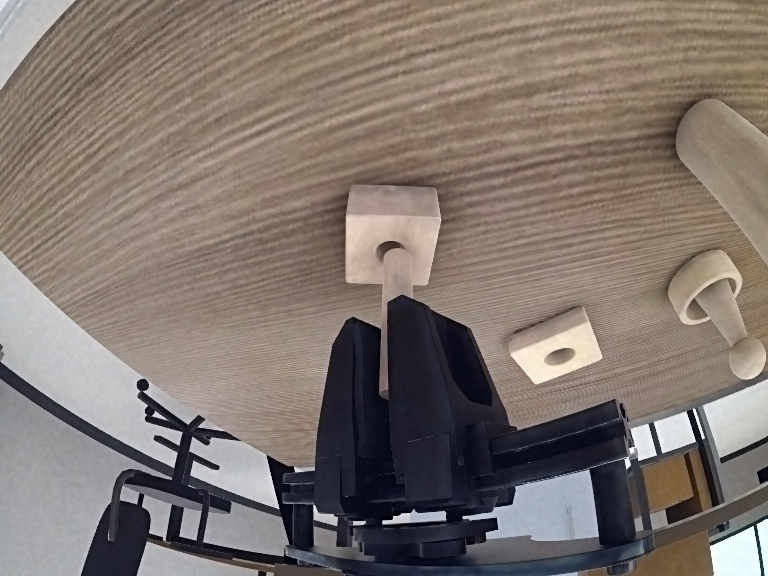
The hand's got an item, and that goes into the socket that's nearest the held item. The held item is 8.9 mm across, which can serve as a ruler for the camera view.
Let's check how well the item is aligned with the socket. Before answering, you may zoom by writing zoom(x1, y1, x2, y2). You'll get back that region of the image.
zoom(340, 220, 440, 320)
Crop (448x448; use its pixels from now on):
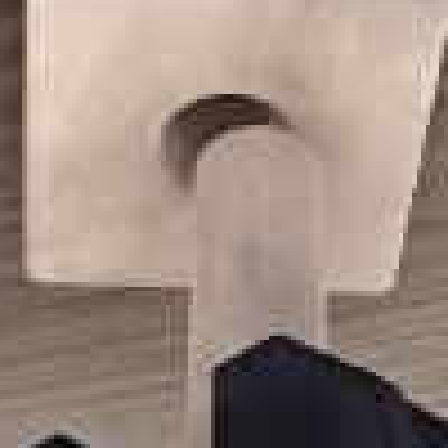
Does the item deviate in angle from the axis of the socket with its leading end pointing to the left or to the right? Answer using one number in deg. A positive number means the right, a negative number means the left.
1
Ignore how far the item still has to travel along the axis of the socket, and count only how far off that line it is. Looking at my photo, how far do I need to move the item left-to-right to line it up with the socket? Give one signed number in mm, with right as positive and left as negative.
-2 mm
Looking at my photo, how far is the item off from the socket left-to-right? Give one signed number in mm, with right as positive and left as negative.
+2 mm
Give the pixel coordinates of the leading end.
(258, 163)
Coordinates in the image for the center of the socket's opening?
(228, 149)
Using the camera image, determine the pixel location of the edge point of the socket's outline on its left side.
(159, 150)
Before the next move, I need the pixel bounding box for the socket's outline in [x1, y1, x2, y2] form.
[161, 98, 296, 197]
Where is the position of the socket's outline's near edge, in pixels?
(227, 97)
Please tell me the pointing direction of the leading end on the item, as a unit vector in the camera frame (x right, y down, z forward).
[0.03, -0.79, 0.61]
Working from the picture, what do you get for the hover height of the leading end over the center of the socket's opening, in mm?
2
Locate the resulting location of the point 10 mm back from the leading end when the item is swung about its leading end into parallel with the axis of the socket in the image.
(260, 266)
